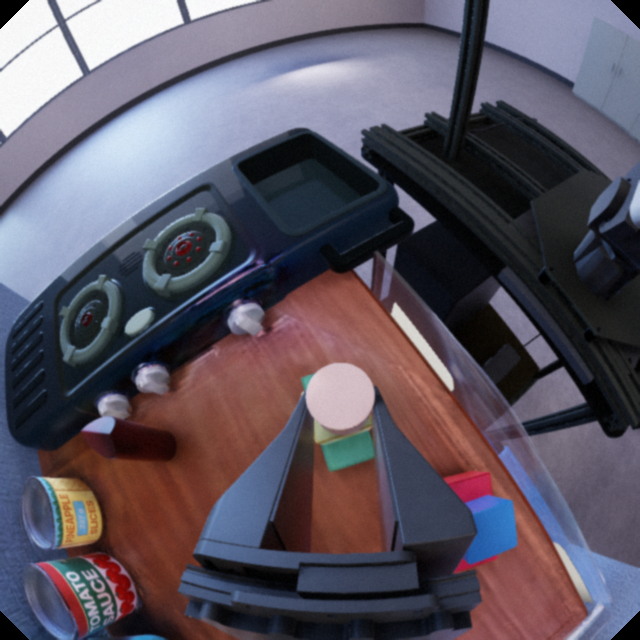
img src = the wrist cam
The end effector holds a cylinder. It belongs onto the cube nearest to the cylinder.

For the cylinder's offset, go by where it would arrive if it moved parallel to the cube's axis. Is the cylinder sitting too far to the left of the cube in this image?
No
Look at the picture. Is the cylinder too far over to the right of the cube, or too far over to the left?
right
